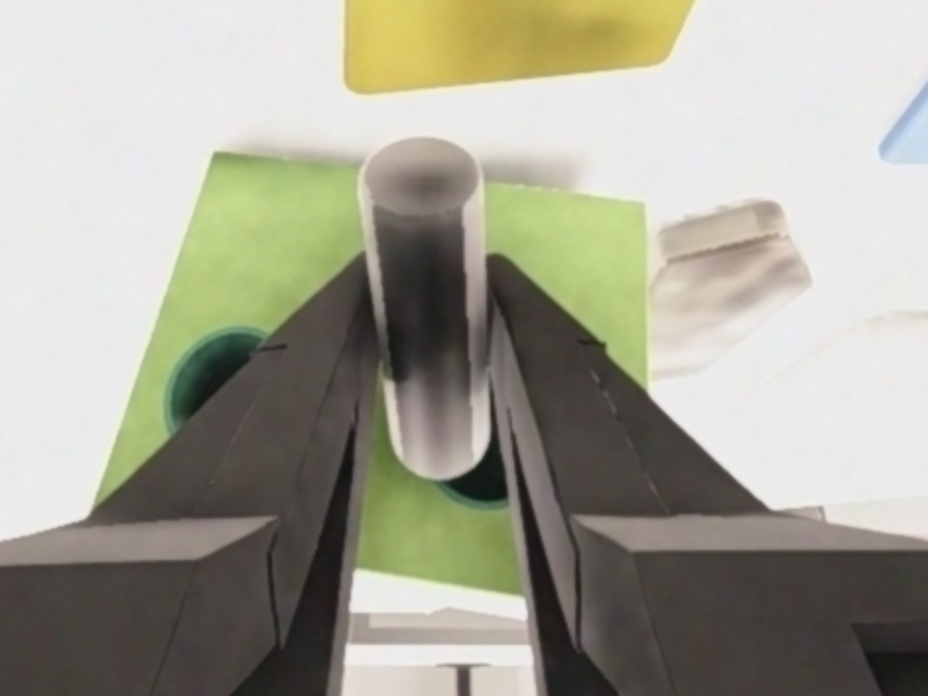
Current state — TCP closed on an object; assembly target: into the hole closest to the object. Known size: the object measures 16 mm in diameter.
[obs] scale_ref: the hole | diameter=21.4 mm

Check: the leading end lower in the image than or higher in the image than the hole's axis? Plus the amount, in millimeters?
1.9 mm lower

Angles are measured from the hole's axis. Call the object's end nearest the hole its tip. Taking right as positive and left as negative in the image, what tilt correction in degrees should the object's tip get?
-2°

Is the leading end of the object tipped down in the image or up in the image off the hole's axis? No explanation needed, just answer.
down

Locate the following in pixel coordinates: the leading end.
(440, 435)

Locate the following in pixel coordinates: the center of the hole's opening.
(485, 431)

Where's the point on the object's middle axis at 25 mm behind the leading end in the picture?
(433, 338)

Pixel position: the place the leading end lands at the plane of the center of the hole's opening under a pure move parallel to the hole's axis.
(441, 443)

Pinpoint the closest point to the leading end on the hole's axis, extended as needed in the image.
(486, 422)

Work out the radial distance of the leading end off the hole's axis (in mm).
7.9
